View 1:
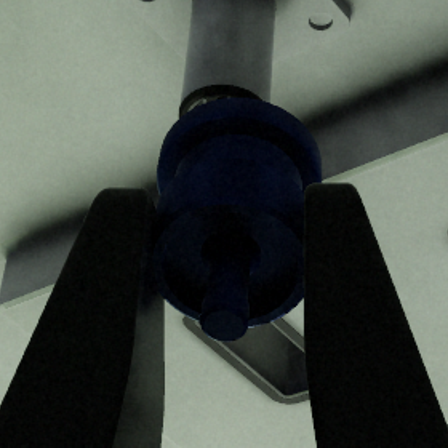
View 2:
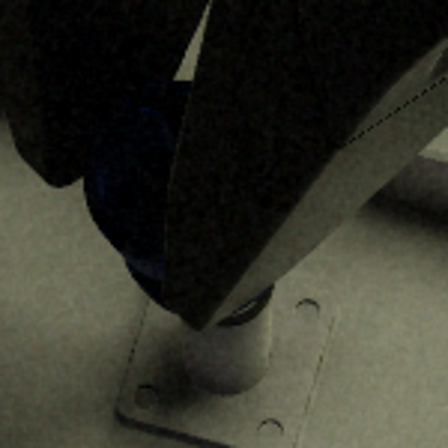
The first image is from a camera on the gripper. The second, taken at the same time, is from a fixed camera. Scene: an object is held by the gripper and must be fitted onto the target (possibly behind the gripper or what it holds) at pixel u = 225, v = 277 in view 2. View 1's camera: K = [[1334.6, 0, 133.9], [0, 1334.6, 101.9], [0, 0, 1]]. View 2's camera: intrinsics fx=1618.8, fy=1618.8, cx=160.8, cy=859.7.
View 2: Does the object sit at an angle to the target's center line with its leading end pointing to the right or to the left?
Right

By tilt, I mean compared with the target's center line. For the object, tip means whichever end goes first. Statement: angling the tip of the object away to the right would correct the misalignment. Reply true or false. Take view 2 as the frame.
false

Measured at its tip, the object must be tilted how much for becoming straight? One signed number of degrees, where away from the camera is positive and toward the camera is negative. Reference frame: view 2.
-10°

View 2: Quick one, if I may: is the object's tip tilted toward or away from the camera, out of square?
Away

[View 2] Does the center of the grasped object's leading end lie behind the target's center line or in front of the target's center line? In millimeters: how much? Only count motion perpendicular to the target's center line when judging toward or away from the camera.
1.4 mm behind

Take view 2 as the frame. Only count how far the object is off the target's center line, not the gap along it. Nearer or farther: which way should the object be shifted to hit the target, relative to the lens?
Nearer

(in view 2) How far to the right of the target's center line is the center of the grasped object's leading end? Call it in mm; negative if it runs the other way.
-1.2

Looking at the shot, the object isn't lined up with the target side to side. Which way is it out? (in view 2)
Left
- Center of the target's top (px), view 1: (223, 120)
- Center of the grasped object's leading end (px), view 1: (240, 164)
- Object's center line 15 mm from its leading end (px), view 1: (229, 269)
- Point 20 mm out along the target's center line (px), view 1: (208, 301)
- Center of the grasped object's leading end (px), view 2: (210, 233)
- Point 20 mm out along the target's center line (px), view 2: (223, 149)
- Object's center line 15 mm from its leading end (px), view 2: (166, 168)
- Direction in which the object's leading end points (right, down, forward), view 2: [0.25, -0.05, 0.97]
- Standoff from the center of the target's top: 5.2 mm
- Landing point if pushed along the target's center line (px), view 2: (211, 263)
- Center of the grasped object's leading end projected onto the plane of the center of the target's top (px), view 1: (243, 120)

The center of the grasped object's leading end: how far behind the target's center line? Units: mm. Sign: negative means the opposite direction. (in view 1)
-0.2
